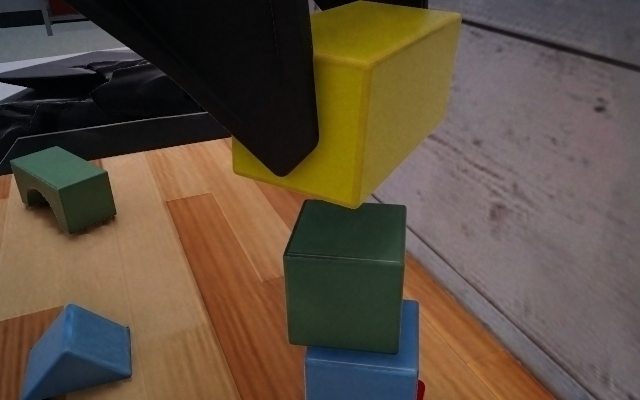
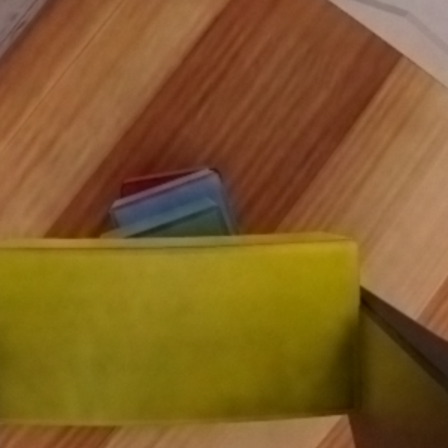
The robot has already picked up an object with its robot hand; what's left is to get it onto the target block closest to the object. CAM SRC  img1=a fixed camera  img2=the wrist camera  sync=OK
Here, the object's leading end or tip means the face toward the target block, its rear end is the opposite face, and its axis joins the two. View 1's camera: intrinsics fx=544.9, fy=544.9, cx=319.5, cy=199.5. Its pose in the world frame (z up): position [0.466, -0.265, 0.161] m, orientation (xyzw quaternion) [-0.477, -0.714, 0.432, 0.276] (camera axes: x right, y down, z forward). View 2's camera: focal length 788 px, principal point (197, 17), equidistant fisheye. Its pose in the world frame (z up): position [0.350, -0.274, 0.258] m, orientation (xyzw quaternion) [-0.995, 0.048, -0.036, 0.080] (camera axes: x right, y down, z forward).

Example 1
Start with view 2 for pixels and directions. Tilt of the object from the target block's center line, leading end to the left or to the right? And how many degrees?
right, 2°
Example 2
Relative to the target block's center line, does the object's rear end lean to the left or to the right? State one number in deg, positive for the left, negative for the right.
2
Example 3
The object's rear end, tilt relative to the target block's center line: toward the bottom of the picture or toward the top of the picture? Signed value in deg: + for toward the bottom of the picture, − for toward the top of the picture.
-4
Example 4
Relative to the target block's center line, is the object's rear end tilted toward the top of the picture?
yes
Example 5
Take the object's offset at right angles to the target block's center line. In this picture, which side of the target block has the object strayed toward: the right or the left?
It has strayed toward the left.
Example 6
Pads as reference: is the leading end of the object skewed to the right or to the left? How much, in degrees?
0°
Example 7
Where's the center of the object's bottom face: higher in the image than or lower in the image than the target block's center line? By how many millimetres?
0 mm
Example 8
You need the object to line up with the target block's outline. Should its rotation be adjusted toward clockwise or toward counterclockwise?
It should be adjusted toward counterclockwise.
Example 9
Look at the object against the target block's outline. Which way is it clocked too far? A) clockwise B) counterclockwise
A
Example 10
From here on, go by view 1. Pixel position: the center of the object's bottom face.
(352, 144)
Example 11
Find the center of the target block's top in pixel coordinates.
(348, 227)
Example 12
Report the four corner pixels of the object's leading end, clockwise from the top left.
(230, 175), (350, 100), (445, 120), (356, 213)
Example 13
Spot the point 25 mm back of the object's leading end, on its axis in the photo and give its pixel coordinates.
(361, 38)
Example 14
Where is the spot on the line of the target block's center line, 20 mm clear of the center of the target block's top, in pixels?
(349, 155)
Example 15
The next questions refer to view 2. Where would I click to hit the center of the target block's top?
(178, 289)
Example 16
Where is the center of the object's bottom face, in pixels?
(169, 312)
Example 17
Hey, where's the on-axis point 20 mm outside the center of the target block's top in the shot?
(183, 307)
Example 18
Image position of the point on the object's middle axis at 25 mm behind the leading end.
(169, 335)
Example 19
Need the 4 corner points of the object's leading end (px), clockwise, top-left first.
(9, 237), (324, 230), (328, 376), (14, 384)
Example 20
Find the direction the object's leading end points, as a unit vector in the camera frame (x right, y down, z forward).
[-0.04, 0.22, 0.97]
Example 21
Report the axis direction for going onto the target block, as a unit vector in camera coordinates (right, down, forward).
[-0.06, 0.16, 0.98]
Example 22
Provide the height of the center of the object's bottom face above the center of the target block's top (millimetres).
22 mm
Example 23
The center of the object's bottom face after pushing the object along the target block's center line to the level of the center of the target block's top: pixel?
(166, 291)
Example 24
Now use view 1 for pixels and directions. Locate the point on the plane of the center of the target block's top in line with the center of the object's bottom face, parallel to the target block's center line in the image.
(351, 221)
